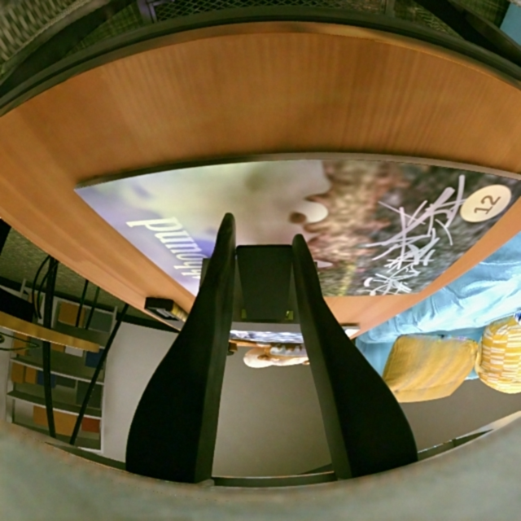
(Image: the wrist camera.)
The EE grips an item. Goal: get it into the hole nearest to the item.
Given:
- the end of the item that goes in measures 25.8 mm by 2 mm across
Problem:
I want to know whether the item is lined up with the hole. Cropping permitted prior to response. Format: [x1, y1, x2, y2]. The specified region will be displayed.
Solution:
[210, 230, 340, 360]
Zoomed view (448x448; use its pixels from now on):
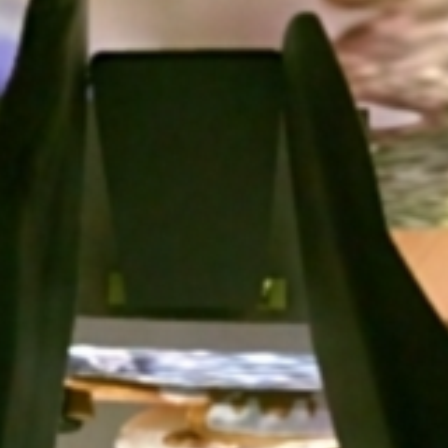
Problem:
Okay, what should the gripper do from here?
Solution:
Tilt the item's tail end 17° down in the image, pivoting on its leading end. Twist it 2° clockwise, as seen from its tail end. Shift the item 3.8 mm up in the image. Then slide it straight in.
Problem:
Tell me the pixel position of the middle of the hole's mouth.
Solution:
(197, 291)
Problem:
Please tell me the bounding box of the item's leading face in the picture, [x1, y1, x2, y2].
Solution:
[128, 297, 263, 308]
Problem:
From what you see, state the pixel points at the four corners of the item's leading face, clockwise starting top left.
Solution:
(128, 299), (262, 297), (263, 306), (128, 308)
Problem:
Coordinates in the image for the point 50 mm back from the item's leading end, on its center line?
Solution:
(189, 136)
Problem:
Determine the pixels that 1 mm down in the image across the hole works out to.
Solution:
4.9
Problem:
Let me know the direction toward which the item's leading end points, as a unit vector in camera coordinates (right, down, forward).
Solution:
[0.04, 0.65, 0.76]
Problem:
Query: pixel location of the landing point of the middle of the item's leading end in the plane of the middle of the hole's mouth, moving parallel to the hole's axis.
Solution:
(195, 310)
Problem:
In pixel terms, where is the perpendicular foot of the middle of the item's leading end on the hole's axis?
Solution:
(198, 283)
